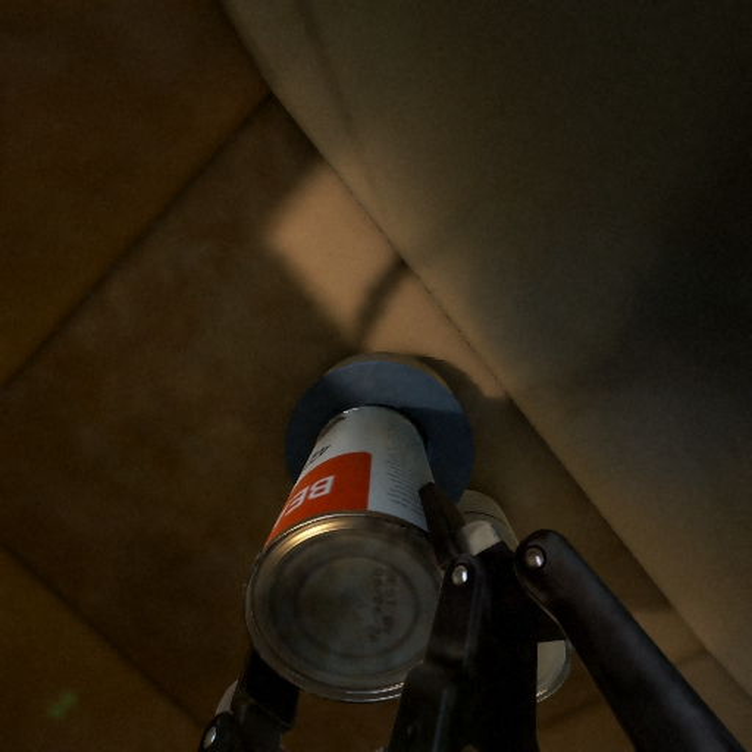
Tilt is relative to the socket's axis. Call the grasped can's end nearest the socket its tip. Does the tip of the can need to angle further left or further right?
Further right
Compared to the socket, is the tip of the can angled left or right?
Left.
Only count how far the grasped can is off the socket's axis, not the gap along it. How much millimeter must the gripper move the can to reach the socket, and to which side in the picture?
4 mm to the right
